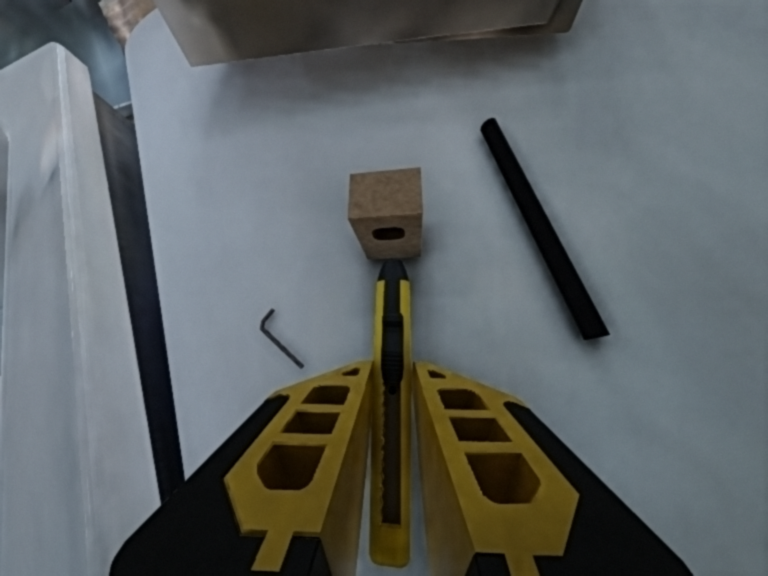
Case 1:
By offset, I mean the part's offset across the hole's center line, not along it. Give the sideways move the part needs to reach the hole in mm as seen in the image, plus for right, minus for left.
-2 mm
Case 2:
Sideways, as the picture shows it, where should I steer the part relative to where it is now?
Further left
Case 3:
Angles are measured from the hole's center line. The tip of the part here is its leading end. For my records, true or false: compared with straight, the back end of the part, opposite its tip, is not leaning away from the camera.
True
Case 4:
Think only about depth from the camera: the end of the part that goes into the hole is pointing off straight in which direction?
Away from the camera
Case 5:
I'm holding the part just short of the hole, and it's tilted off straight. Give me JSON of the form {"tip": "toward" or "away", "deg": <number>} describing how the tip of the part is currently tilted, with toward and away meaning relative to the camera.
{"tip": "away", "deg": 3}
